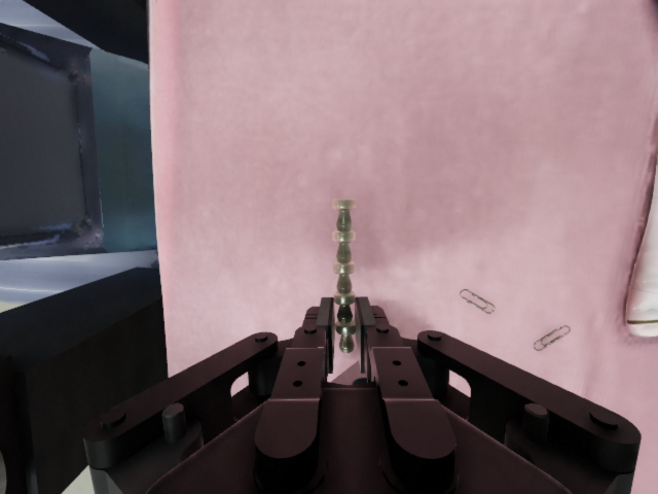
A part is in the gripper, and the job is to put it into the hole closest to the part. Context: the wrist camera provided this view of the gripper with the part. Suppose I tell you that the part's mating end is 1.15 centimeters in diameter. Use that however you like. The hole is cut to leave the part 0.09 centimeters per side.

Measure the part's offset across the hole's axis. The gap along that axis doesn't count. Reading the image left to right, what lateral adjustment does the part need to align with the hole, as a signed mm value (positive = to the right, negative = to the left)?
+9.1 mm
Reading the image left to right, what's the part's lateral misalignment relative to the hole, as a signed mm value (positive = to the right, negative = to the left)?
-9.1 mm
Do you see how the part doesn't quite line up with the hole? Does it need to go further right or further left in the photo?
It needs to go further right.
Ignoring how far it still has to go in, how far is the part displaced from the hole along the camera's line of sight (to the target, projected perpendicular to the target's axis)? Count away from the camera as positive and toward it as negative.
-2.0 mm
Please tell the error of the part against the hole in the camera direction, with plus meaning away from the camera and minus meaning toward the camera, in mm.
-2.0 mm
